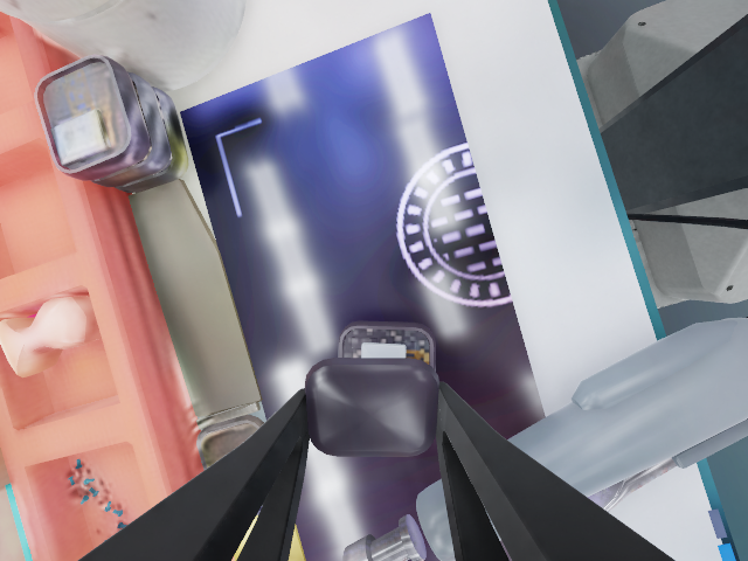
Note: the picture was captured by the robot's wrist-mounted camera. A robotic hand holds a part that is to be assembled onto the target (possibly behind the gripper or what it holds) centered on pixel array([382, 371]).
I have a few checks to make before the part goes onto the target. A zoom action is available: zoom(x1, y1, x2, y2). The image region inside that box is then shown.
zoom(230, 280, 470, 520)
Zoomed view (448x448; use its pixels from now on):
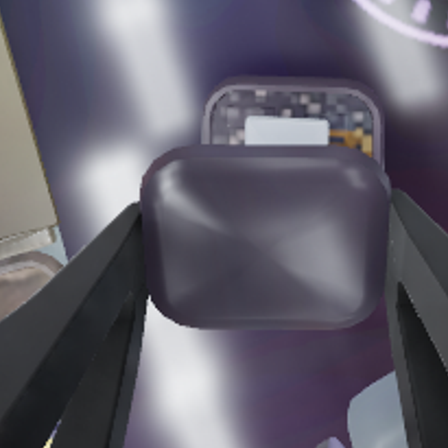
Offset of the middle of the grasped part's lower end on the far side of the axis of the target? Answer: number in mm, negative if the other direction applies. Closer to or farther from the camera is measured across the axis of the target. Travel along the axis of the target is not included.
-0.4
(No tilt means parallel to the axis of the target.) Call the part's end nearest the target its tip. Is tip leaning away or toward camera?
toward
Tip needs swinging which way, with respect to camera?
Away from the camera.
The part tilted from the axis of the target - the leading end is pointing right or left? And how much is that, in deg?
10° left
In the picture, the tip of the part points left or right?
left
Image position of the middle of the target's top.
(285, 169)
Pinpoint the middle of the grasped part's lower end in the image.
(265, 235)
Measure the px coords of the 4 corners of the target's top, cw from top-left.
(244, 117), (329, 121), (326, 223), (241, 217)
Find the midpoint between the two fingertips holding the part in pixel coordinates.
(265, 222)
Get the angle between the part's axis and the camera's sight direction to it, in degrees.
37
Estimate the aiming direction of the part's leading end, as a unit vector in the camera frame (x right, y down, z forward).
[0.01, -0.27, 0.96]
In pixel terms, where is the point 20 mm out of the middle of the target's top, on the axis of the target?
(276, 199)
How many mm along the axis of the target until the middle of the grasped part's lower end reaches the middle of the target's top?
38.7 mm
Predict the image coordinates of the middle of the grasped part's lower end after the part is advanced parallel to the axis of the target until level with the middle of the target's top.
(285, 168)
